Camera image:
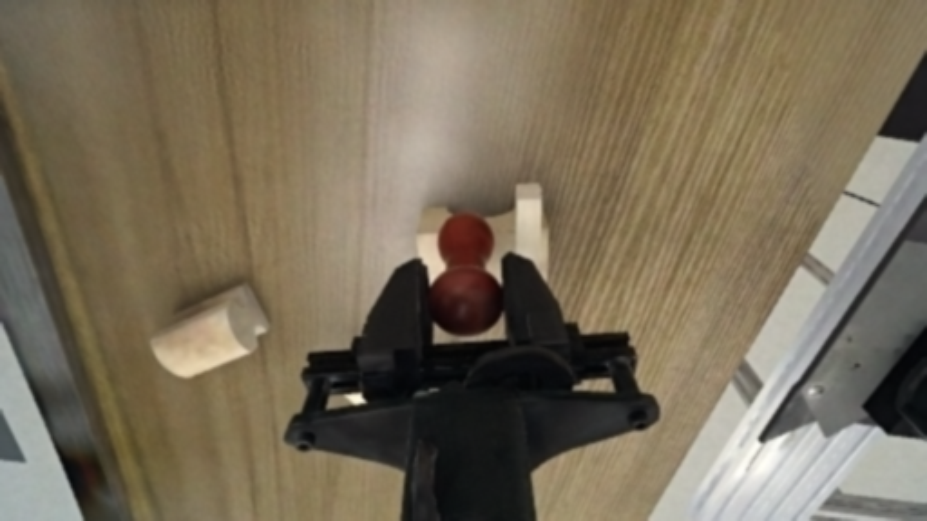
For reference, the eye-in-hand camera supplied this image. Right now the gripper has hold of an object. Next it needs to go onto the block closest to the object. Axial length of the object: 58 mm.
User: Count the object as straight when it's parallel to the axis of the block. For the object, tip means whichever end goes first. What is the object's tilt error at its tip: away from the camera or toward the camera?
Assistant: The tip is off by 4° toward the camera.
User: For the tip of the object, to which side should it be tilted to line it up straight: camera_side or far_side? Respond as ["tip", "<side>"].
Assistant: ["tip", "far_side"]
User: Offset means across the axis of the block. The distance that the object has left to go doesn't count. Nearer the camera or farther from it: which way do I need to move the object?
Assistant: Farther from it.
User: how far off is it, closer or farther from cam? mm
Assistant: closer, 16.0 mm
